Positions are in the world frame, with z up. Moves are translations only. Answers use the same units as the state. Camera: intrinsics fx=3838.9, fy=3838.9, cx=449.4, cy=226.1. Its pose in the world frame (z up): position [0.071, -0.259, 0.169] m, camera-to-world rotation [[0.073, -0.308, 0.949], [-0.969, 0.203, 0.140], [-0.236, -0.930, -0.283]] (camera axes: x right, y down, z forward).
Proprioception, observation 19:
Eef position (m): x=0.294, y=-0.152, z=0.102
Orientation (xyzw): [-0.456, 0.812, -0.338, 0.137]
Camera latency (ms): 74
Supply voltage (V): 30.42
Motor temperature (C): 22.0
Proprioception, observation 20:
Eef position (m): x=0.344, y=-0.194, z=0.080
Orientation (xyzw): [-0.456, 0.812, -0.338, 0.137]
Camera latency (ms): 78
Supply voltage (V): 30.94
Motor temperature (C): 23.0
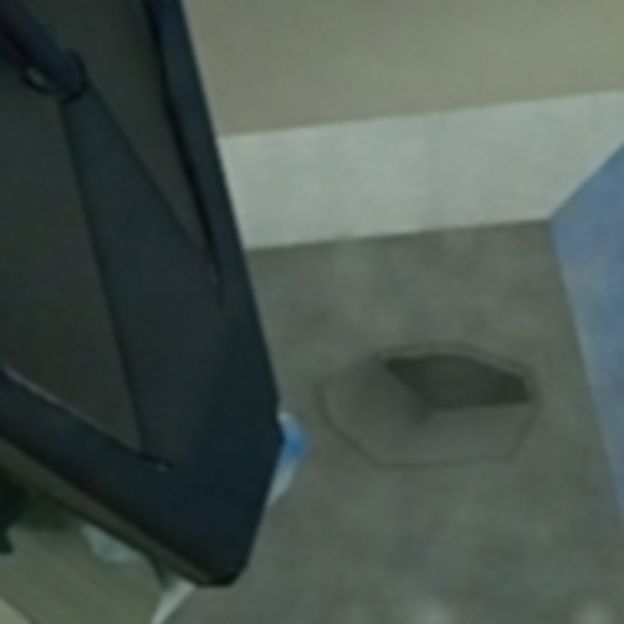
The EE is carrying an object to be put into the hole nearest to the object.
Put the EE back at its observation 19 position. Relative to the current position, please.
x=-0.050, y=0.042, z=0.022
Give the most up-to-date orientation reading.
[-0.456, 0.812, -0.338, 0.137]
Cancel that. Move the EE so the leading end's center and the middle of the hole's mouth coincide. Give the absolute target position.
x=0.378, y=-0.205, z=0.067
